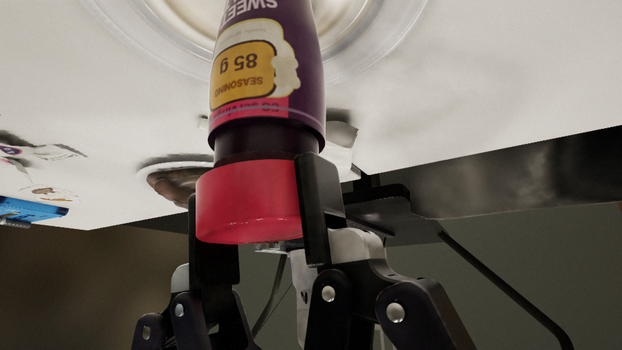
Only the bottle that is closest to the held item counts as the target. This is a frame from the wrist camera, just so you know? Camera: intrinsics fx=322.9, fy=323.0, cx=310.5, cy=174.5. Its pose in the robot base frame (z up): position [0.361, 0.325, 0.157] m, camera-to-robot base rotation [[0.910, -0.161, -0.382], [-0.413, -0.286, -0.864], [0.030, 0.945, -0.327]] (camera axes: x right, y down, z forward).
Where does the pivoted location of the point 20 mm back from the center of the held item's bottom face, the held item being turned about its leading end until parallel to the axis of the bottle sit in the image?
[260, 233]
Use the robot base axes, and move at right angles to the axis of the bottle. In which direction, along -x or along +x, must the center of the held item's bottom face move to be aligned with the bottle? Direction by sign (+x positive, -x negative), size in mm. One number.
2.0
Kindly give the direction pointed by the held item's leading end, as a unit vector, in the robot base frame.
[-0.08, 0.04, -1.00]
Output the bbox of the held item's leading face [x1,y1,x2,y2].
[195, 158, 323, 200]
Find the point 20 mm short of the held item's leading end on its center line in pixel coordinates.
[265, 233]
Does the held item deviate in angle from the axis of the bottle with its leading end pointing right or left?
Left
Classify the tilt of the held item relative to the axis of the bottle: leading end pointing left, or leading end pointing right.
Left
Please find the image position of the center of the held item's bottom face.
[261, 182]
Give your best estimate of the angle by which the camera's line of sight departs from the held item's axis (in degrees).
72°
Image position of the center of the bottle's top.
[267, 171]
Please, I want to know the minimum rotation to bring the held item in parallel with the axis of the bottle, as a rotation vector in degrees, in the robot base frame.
[-2, -4, 0]
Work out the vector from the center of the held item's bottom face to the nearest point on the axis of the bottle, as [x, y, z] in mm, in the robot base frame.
[2.0, -0.9, 0.0]
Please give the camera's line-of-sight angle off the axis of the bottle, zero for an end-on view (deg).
70°
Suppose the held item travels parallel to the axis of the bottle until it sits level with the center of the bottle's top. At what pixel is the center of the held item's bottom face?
[262, 171]
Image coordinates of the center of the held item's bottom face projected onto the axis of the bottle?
[267, 182]
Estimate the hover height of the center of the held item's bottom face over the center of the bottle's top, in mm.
4.7 mm
